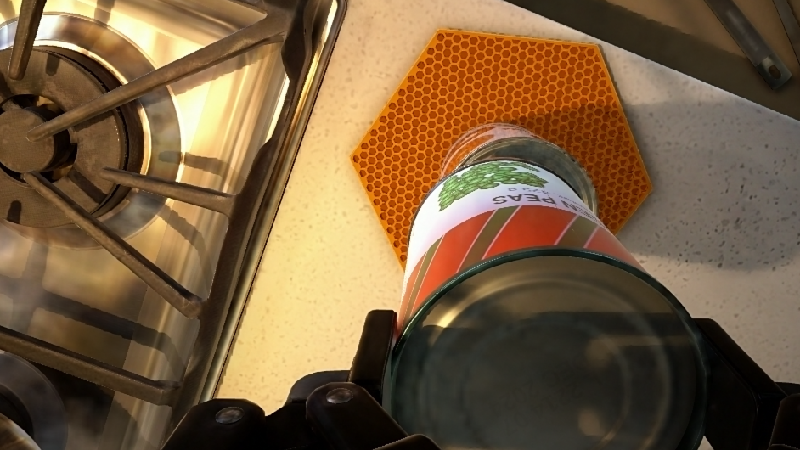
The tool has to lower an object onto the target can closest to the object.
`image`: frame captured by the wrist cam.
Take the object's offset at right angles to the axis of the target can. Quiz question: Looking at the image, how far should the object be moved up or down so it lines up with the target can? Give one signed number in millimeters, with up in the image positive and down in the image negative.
+5.3 mm

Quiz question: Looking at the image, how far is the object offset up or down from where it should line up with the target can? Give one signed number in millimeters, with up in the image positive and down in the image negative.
-5.3 mm

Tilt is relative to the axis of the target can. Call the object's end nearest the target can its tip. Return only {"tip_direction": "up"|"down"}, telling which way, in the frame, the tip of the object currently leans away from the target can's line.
{"tip_direction": "up"}

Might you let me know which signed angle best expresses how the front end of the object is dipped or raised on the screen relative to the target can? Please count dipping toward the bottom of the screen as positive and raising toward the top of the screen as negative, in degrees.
-4°

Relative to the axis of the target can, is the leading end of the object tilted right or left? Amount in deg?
0°

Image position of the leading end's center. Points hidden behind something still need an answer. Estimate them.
[500, 249]

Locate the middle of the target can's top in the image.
[518, 217]

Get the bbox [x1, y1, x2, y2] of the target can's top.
[438, 136, 598, 294]

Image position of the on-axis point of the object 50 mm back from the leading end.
[515, 298]

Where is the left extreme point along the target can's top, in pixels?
[437, 217]

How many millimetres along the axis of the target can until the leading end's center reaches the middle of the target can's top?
Unclear when looking along the axis: probably 31 to 61 mm. A side view would help.

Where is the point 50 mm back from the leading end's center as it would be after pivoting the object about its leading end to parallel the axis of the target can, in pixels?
[514, 288]

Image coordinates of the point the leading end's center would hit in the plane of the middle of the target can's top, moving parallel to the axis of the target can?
[493, 228]
